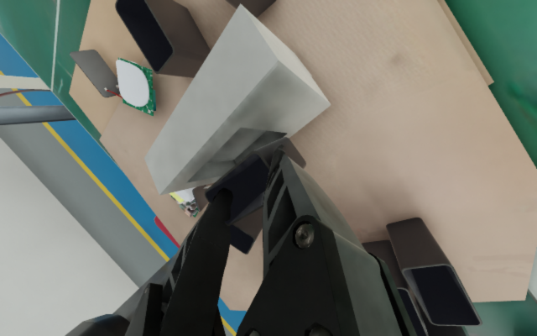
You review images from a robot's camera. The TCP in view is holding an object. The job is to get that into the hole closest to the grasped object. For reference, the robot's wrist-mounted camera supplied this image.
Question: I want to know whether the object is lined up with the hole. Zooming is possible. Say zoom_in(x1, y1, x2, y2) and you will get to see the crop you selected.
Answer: zoom_in(160, 70, 330, 240)
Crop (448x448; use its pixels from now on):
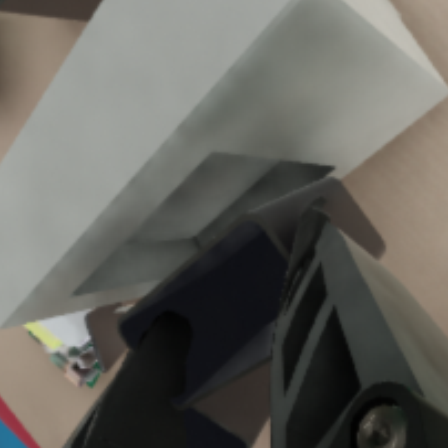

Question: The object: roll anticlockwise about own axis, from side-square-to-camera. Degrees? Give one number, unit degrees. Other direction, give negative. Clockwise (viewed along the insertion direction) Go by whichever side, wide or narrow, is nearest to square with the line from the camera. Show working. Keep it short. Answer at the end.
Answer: Across its leading end, its midline runs from (172, 288) to (298, 186)
Square to the camera, that would run from (147, 300) to (307, 187)
So it's rolled about 35° anticlockwise
Answer: 35

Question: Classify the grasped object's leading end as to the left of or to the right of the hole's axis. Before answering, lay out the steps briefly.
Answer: Leading end at (228, 242), hole at (211, 228)
Gap along the axis ≈ 6.0 mm
Pushed straight in, it lands at (218, 224)
Its miss has a component of 8.6 px to the right
Scale that way ≈ 3.68 px/mm
Offset = 8.6 / 3.68 = 2.3 mm
Answer: right

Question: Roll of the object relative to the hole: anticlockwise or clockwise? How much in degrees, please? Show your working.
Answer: Across its leading end, its midline runs from (172, 288) to (298, 186)
Matched to the hole, that would run from (172, 288) to (298, 186)
So it's rolled about 0°
Answer: 0 degrees

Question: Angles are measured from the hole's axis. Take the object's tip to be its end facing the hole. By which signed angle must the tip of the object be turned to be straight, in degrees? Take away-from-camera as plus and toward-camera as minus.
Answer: +11°

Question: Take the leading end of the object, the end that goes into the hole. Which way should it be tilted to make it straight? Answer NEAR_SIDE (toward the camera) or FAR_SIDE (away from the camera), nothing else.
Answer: FAR_SIDE

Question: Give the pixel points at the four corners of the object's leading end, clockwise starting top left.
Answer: (112, 323), (249, 207), (331, 172), (217, 262)

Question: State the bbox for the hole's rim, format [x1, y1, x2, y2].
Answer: [67, 151, 337, 297]

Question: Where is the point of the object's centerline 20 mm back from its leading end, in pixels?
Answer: (272, 302)

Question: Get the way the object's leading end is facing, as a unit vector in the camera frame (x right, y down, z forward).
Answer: [-0.58, -0.81, -0.01]

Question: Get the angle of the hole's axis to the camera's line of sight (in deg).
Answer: 71 degrees
